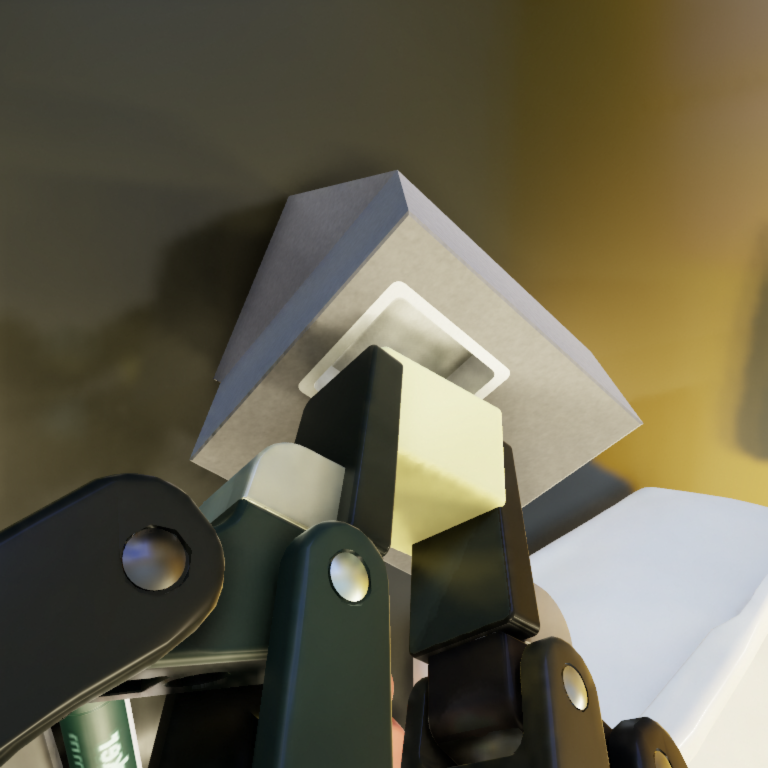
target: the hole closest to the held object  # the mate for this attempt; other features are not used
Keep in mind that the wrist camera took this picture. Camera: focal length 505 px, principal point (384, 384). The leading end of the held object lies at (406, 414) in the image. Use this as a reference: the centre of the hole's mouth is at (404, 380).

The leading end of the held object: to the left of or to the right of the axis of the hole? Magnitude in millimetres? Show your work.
Leading end at (406, 414), hole at (404, 380)
Gap along the axis ≈ 8.0 mm
Pushed straight in, it lands at (403, 391)
Its miss has a component of 1.8 px to the left
Scale that way ≈ 4.62 px/mm
Offset = 1.8 / 4.62 = 0.4 mm
Answer: 0.4 mm left
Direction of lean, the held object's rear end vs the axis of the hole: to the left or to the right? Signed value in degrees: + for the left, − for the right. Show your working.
Leading end at (406, 414)
20 mm back along its center line: (395, 497)
If it were straight, that would be at (415, 485)
The difference has a component of 21.4 px to the left
At about 5.72 px/mm, that's 21.4 / 5.72 = 3.7 mm
Its rear end leans asin(3.7 / 20) = 11° that way, so its leading end points to the right
Answer: 11
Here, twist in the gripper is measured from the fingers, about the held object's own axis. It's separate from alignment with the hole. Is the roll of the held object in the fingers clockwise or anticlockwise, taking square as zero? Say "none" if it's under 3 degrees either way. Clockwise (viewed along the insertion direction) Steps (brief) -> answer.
Across its leading end, its midline runs from (347, 383) to (461, 442)
Square in the fingers, that would run from (353, 377) to (454, 447)
So it's rolled about 9° anticlockwise
Answer: Anticlockwise
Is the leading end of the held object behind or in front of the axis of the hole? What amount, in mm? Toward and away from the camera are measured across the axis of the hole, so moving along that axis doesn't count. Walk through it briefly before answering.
Leading end at (406, 414), hole at (404, 380)
Gap along the axis ≈ 8.0 mm
Pushed straight in, it lands at (403, 391)
Its miss has a component of 10.9 px away from the viewer
Scale that way ≈ 3.79 px/mm
Offset = 10.9 / 3.79 = 2.9 mm
Answer: 2.9 mm behind
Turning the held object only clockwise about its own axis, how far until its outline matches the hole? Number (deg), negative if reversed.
9
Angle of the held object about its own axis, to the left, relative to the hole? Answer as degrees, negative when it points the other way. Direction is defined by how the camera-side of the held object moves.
9
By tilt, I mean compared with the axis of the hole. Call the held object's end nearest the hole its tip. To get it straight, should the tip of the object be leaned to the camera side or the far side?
Lean it 9° to the far side.
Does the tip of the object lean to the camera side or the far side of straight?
It leans to the camera side, by 9°.
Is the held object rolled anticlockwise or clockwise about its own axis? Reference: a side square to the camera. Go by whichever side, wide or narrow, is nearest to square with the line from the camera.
Clockwise
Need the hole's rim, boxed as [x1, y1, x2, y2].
[310, 294, 497, 450]
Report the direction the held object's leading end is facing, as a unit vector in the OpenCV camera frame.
[0.13, -0.70, 0.70]
